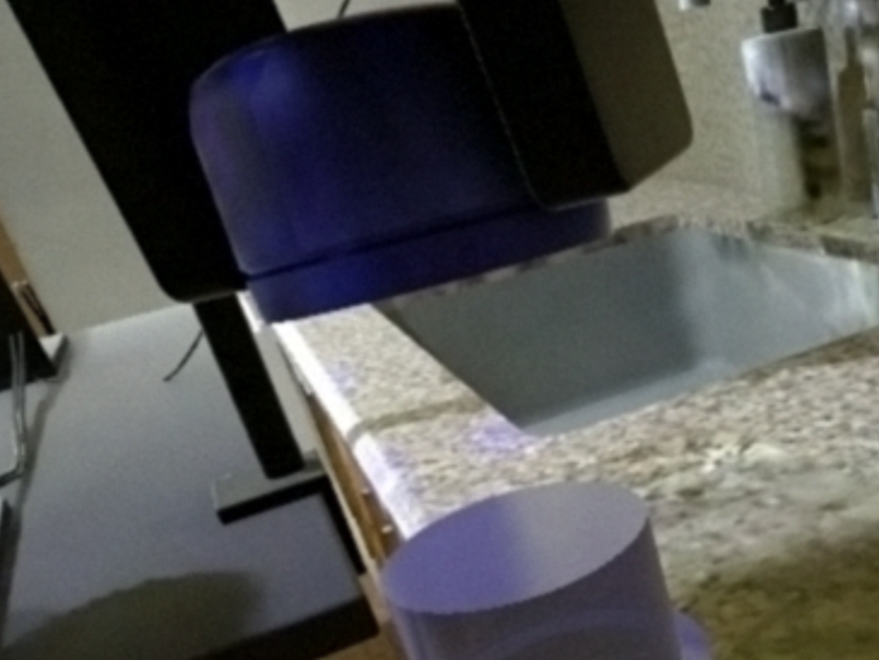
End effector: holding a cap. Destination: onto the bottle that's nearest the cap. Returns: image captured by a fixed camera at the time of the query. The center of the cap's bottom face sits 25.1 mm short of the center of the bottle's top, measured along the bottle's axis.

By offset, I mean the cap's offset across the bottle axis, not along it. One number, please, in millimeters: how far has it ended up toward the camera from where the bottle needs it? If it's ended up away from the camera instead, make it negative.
-2.0 mm

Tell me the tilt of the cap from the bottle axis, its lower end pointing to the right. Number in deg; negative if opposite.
1

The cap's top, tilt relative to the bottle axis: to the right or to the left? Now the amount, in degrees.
1° left

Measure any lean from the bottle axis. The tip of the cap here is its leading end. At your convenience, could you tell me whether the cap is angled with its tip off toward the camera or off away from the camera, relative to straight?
Toward

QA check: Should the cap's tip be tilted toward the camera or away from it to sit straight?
The tip should be tilted 8° away from the camera.

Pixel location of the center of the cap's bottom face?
(445, 276)

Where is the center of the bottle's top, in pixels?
(514, 539)

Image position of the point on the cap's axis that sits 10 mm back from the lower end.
(406, 158)

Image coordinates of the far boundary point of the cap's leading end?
(443, 271)

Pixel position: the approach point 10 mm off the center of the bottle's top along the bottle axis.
(484, 444)

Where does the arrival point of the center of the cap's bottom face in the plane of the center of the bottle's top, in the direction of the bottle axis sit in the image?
(525, 527)
